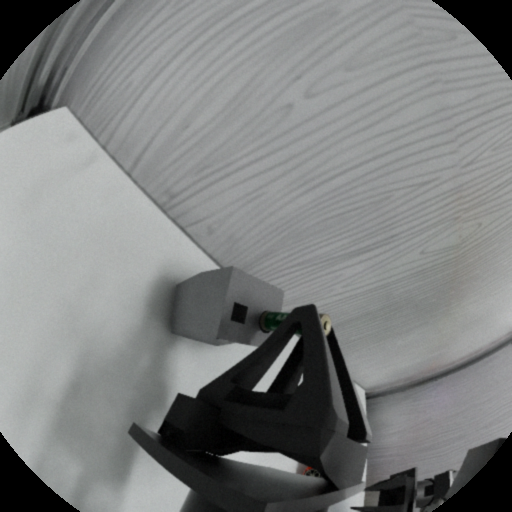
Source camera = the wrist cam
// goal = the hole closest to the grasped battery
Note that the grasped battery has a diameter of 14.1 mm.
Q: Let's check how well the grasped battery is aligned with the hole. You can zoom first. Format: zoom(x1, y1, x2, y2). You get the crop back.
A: zoom(240, 280, 340, 380)
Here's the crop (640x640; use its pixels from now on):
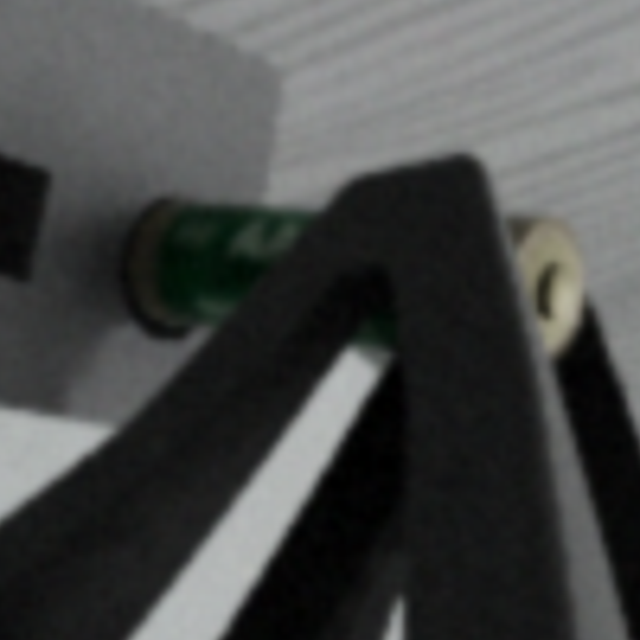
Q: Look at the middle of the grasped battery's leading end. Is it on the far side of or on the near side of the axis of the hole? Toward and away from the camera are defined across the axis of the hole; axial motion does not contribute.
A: Near side
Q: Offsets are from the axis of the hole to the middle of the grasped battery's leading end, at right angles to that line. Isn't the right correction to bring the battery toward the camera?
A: No
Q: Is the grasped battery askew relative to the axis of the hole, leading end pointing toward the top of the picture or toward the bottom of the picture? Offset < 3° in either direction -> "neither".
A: neither
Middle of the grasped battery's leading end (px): (170, 261)
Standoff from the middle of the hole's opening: 4.7 mm
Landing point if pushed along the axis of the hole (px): (140, 259)
